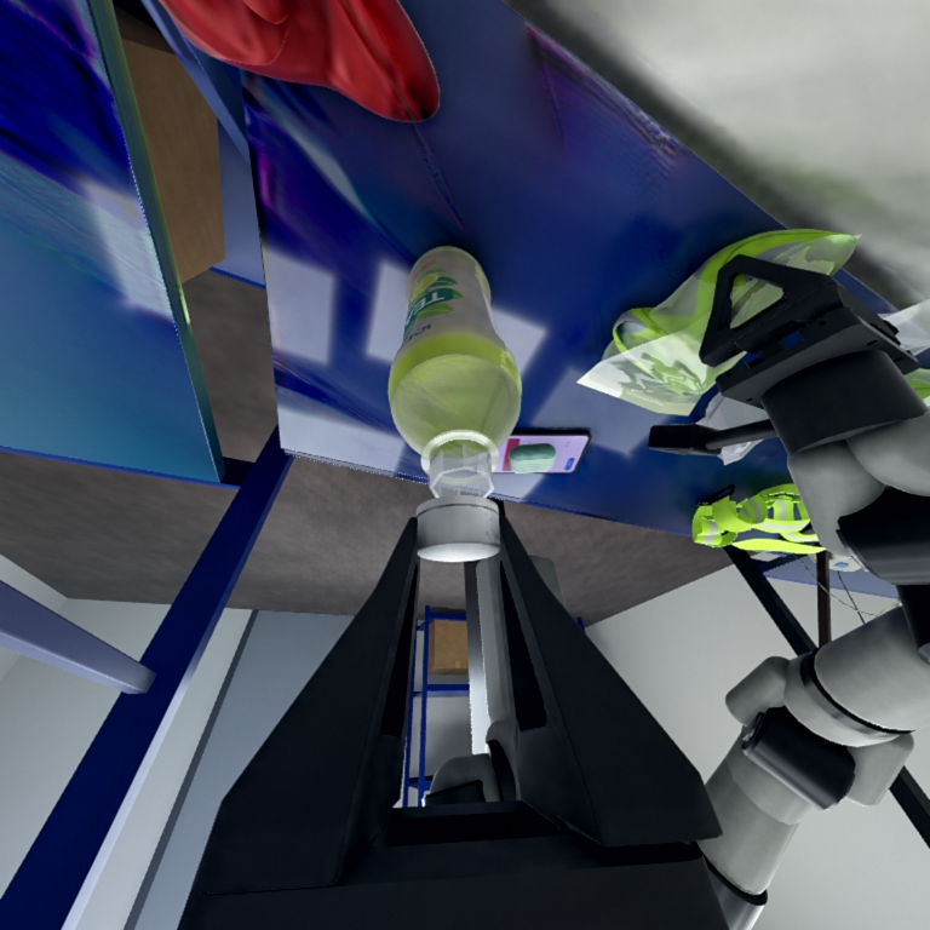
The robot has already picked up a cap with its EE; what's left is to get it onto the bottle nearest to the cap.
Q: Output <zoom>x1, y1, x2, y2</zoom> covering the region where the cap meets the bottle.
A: <zoom>400, 450, 530, 580</zoom>
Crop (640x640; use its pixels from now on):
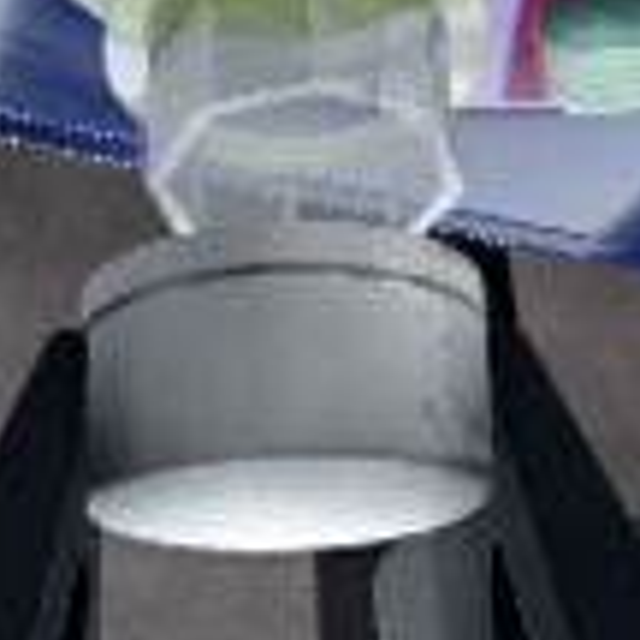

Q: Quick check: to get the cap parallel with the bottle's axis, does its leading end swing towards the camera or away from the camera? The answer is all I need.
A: away

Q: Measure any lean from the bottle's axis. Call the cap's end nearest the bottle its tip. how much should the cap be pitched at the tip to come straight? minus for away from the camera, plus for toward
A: -14°

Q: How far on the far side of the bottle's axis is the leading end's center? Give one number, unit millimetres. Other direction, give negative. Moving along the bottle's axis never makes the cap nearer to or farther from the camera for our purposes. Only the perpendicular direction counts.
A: 7

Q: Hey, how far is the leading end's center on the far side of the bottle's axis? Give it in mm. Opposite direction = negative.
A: 7

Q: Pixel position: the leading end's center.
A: [283, 299]

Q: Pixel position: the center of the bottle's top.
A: [305, 185]

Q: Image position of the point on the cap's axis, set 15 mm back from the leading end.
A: [289, 496]

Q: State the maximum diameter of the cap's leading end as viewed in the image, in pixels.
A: 396 px

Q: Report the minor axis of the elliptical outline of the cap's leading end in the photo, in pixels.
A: 141 px

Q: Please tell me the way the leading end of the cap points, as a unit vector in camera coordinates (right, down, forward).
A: [-0.04, -0.88, 0.48]

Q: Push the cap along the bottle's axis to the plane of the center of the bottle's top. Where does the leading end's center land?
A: [281, 240]

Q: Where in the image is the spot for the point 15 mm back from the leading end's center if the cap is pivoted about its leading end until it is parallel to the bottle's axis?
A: [290, 478]
